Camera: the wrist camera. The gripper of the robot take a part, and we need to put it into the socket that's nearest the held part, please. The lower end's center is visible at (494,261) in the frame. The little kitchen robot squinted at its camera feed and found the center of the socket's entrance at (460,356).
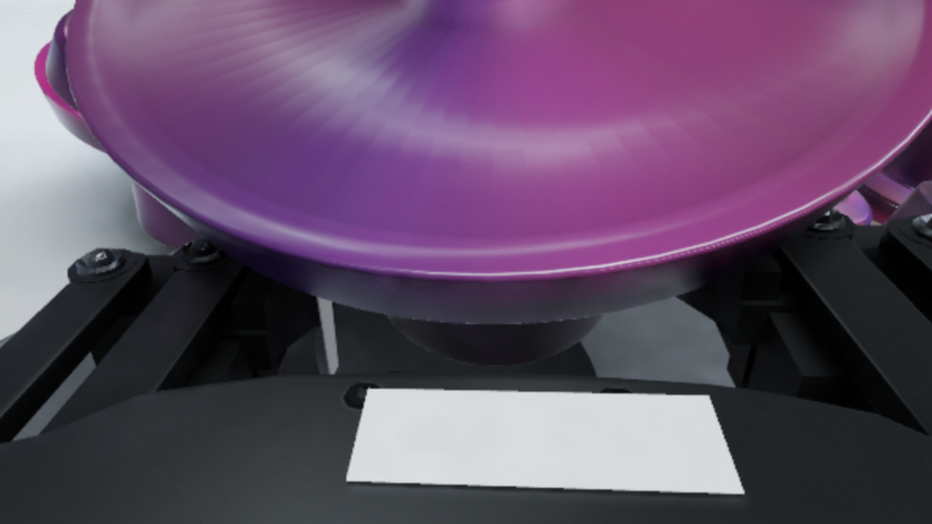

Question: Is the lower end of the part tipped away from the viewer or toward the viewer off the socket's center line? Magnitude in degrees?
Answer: 18° away
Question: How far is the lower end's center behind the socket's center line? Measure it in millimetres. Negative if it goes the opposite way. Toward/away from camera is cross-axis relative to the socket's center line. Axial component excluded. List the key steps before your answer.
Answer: Lower end at (494,261), socket at (460,356)
Gap along the axis ≈ 19.4 mm
Pushed straight in, it lands at (463,355)
Its miss has a component of 2.1 px away from the viewer
Scale that way ≈ 4.12 px/mm
Offset = 2.1 / 4.12 = 0.5 mm
Answer: +0.5
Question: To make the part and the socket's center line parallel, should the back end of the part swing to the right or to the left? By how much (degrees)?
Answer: 12° right
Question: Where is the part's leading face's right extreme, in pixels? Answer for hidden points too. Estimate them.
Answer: (620,284)
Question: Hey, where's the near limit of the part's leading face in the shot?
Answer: (469,366)
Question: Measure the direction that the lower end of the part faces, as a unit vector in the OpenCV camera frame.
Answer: [0.07, 0.61, 0.79]
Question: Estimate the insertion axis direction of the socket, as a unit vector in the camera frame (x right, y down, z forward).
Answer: [-0.21, 0.77, 0.60]
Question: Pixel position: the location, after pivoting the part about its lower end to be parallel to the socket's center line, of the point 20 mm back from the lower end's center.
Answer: (534,138)
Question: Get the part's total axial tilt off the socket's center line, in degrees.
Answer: 21
